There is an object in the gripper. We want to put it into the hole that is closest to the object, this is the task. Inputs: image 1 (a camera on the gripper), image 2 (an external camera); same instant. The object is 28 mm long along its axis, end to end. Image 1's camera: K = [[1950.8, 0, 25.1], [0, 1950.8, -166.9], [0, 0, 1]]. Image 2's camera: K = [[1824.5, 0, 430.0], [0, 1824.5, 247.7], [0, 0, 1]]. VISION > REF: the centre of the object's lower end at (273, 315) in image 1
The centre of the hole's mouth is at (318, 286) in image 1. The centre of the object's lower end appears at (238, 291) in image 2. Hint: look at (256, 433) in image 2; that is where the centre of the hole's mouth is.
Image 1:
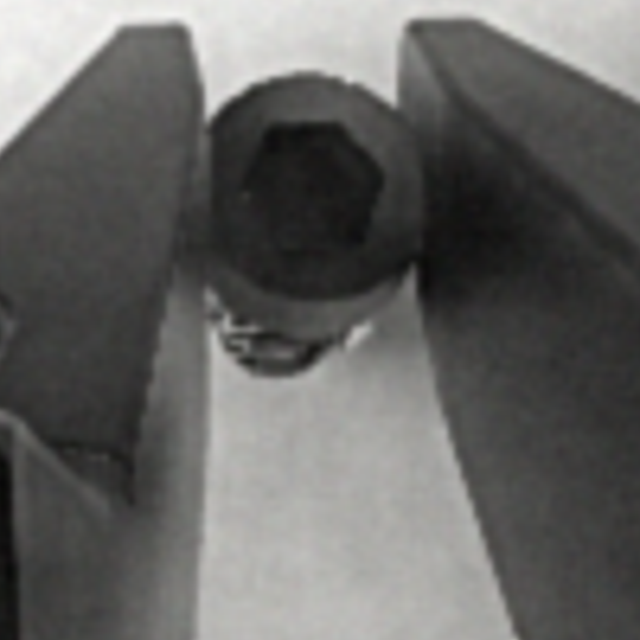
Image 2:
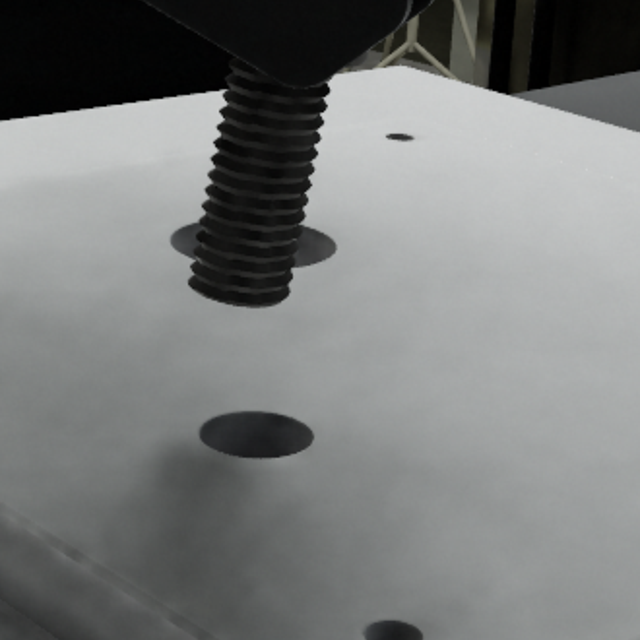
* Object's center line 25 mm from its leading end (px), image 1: (307, 201)
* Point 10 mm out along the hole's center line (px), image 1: (342, 266)
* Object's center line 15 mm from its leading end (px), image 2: (272, 111)
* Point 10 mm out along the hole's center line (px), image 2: (262, 314)
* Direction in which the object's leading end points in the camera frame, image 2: [-0.21, 0.94, 0.26]
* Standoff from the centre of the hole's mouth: 1.00 cm
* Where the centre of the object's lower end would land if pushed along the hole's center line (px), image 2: (232, 406)
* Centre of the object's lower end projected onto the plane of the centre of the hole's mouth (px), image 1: (254, 332)
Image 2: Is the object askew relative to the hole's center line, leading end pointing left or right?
Left
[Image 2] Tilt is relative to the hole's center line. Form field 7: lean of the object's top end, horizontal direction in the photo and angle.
Right, 8°
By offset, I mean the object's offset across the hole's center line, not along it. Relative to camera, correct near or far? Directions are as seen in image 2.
Near
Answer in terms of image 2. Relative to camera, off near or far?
Far
